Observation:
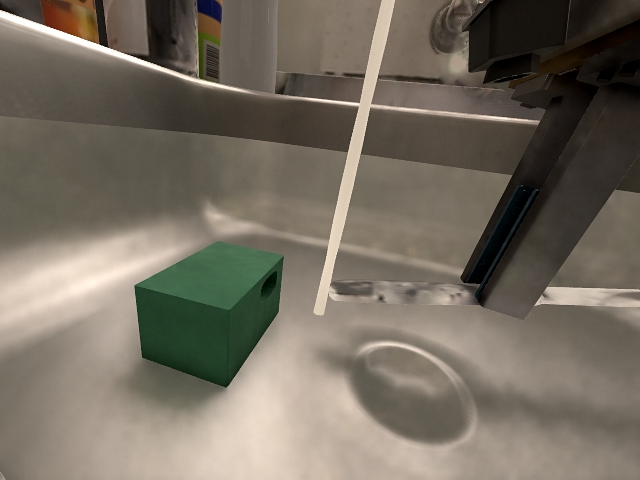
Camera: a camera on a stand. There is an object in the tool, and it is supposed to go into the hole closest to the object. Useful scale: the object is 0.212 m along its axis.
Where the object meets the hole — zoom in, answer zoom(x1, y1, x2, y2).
zoom(220, 170, 470, 420)
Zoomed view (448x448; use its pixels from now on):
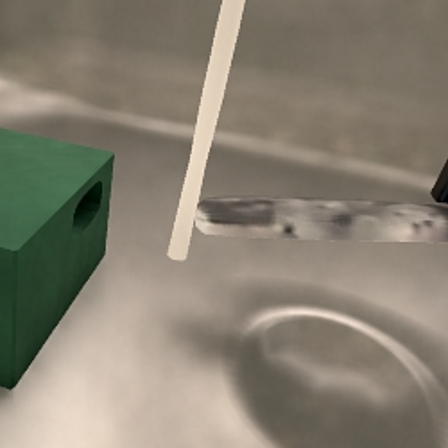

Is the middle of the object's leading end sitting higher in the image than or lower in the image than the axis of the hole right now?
higher

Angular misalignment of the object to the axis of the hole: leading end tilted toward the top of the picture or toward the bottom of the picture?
down

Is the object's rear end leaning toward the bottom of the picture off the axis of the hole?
no

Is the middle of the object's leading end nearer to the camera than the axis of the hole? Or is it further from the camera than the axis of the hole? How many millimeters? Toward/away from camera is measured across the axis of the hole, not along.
9.7 mm further

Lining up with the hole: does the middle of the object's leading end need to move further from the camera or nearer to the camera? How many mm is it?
9.7 mm nearer

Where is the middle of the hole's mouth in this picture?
[88, 208]

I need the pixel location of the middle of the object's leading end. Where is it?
[196, 214]

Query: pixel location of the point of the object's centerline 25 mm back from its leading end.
[283, 217]

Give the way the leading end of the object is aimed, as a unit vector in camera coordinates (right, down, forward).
[-0.99, -0.01, 0.14]

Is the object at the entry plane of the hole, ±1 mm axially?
no

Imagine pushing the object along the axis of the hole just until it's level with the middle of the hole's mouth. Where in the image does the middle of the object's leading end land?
[102, 192]
